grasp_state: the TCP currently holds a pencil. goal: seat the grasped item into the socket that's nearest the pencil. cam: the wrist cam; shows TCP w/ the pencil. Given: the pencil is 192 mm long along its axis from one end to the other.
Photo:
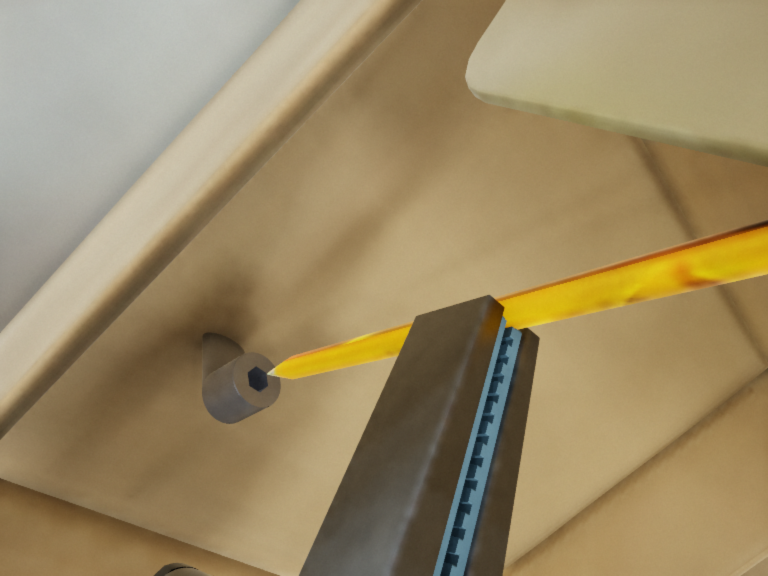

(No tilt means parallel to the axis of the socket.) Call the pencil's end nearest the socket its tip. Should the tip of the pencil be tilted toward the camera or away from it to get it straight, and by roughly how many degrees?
Toward the camera, 18.0°
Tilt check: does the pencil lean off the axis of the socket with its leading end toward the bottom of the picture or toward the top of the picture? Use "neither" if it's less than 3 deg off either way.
Up
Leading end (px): [267, 373]
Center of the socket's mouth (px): [257, 379]
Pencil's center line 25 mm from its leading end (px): [300, 365]
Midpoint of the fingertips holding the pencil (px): [471, 338]
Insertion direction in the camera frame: [-0.74, 0.42, 0.53]
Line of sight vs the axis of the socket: 42.6 deg
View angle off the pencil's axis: 26.5 deg
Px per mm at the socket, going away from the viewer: 2.0
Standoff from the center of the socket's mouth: 6.0 mm
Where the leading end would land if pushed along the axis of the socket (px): [257, 379]
